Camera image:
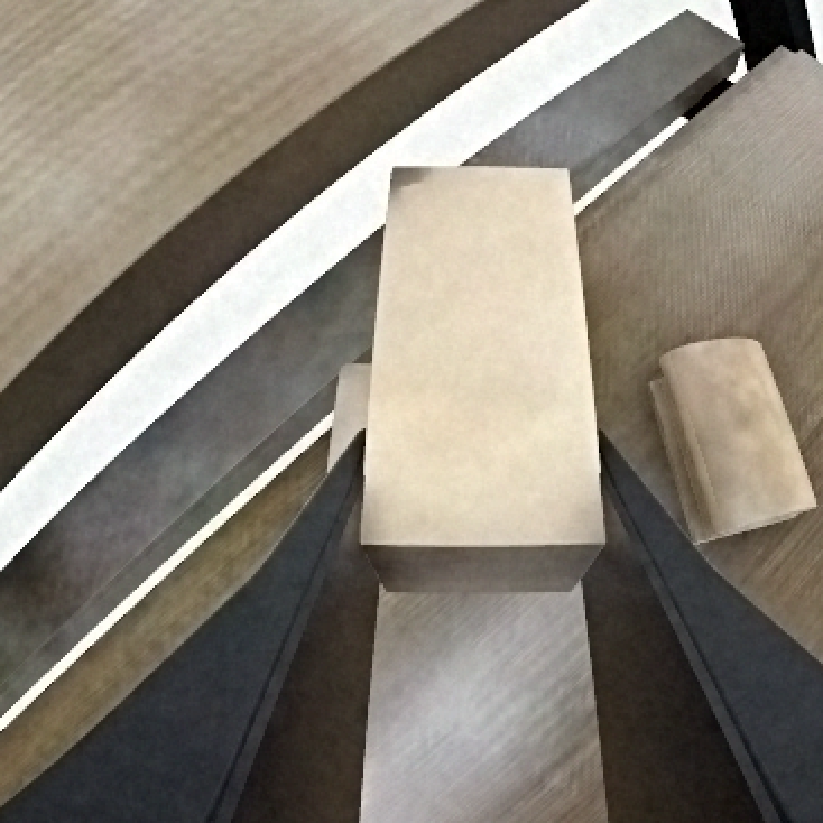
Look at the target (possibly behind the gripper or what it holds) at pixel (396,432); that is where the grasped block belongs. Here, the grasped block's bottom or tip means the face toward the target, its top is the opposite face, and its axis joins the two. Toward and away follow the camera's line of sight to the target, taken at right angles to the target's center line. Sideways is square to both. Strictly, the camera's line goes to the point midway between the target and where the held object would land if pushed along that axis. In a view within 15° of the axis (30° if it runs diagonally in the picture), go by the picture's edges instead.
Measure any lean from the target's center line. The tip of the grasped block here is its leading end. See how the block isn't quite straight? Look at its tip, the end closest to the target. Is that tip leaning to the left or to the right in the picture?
Left
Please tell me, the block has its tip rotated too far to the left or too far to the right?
Too far to the left.
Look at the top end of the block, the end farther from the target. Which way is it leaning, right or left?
Right
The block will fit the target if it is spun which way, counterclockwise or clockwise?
clockwise
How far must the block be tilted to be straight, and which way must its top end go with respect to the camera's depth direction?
7 degrees, top end toward the camera
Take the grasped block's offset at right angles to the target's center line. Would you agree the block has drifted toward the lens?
Yes
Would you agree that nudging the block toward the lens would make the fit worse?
Yes
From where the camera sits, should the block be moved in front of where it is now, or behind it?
behind
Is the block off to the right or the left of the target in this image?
The right
